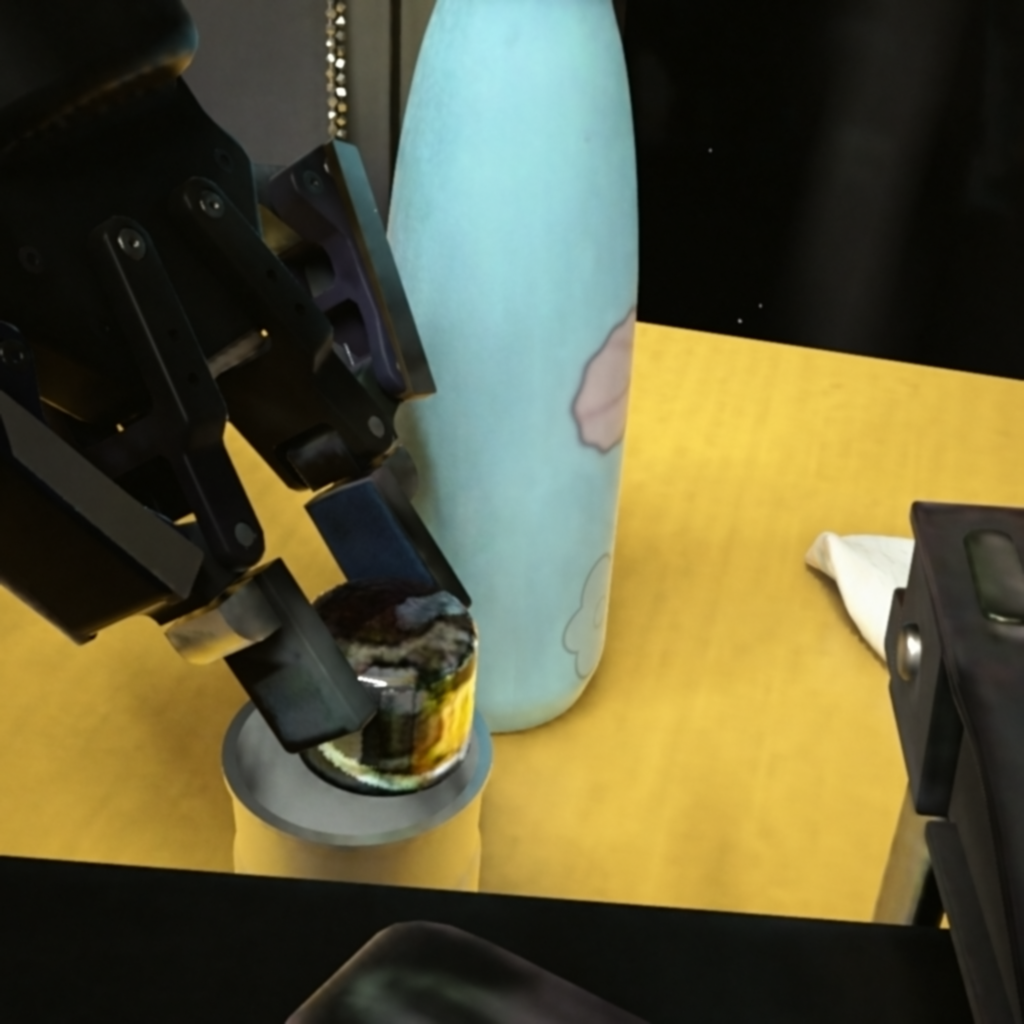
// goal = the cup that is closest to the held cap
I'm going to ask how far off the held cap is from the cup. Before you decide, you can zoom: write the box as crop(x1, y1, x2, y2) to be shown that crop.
crop(70, 430, 660, 1020)
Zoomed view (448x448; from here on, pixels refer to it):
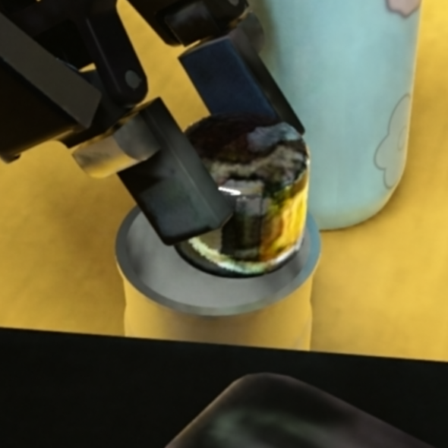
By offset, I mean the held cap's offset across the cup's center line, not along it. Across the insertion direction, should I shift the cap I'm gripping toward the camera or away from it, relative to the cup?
I should shift it toward the camera.
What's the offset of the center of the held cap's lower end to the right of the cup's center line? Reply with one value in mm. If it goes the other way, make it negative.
5.3
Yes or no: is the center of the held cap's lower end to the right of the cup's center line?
yes
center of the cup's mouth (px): (218,243)
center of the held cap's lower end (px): (237,234)
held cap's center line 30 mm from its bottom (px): (239,149)
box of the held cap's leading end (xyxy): [170, 191, 304, 280]
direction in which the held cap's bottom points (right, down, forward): [-0.05, 0.83, 0.55]
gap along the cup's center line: 2.7 mm
